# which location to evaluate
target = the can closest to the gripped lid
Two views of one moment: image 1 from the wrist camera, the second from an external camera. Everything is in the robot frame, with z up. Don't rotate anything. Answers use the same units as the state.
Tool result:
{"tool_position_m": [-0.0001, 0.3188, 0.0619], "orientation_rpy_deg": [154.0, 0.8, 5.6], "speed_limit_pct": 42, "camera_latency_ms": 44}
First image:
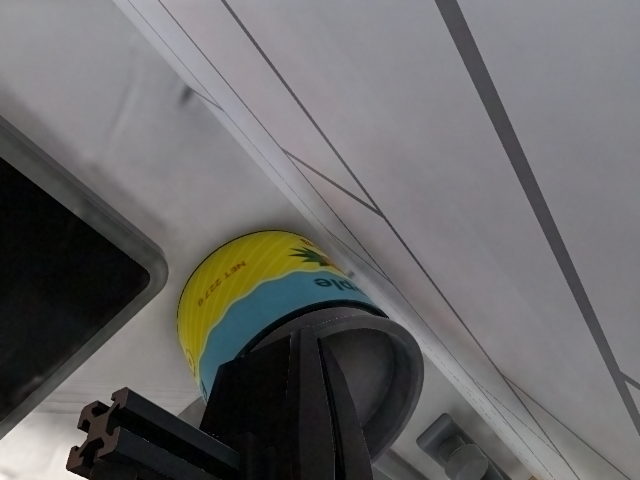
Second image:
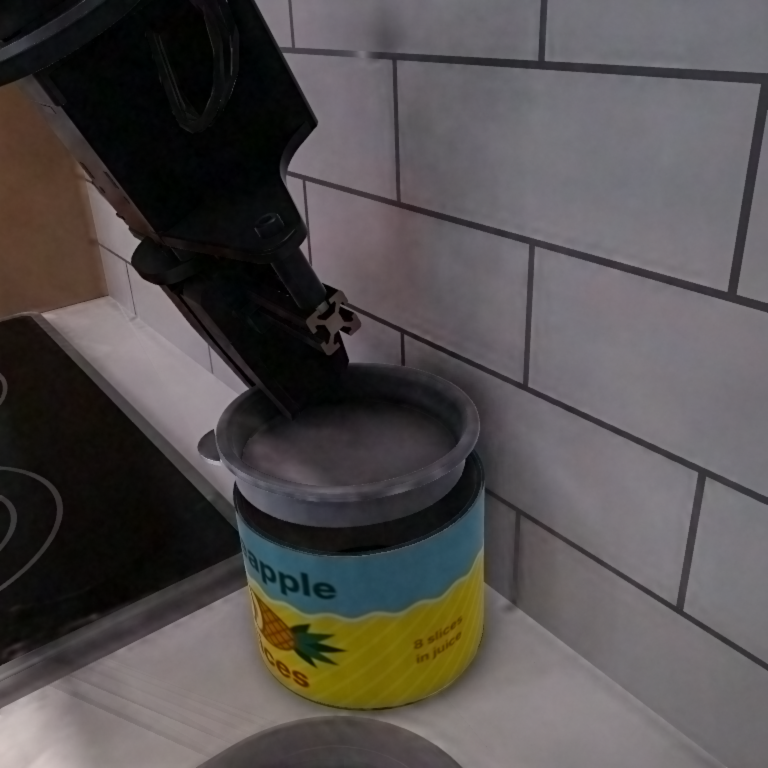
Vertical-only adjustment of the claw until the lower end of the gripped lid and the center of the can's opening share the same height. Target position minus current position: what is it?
[0.0000, 0.0000, -0.0038]
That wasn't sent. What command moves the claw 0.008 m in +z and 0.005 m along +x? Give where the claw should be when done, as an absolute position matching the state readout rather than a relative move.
[0.0049, 0.3188, 0.0699]
